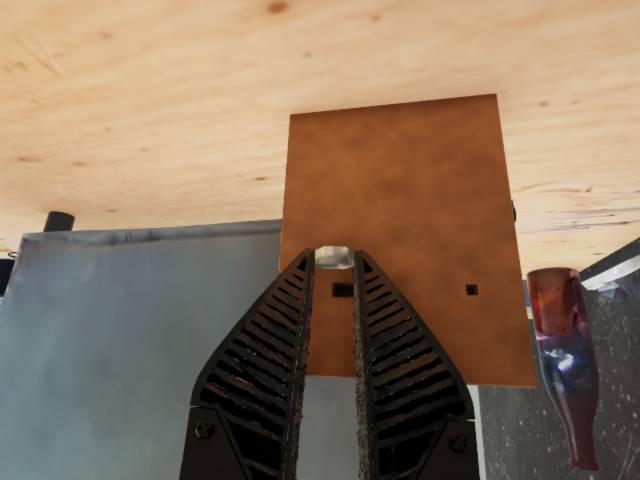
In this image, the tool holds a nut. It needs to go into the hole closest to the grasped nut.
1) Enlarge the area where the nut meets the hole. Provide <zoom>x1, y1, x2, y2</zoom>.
<zoom>290, 230, 390, 330</zoom>
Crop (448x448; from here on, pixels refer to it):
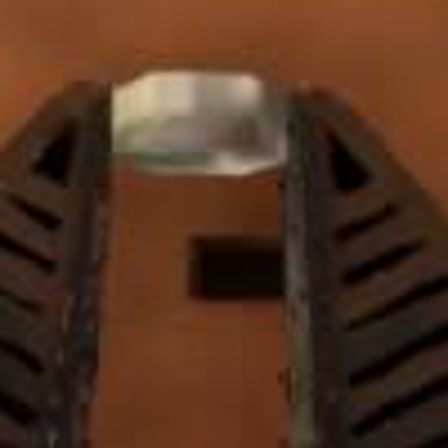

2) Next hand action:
Tilt the nut's rear end 10.7 deg left, pivoting on its leading end. Shift the nut 3.6 mm down in the image. Then slide it straight in.

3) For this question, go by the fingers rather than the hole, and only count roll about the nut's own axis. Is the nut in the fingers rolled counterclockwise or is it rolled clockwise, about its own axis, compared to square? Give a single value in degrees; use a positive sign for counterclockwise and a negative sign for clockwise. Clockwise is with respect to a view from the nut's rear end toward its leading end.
0.5
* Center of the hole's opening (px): [258, 267]
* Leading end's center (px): [198, 142]
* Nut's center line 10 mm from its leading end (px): [201, 111]
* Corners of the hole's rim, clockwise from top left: [187, 236], [331, 236], [331, 299], [186, 298]
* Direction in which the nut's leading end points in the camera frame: [0.02, 0.28, 0.96]

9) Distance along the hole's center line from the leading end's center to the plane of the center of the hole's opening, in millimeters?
Hard to tell from nearly end-on: roughly 25 to 41 mm. A look from the side would settle it.
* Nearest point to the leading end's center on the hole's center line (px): [200, 187]
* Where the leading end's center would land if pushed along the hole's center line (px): [256, 231]
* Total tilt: 10.9 deg
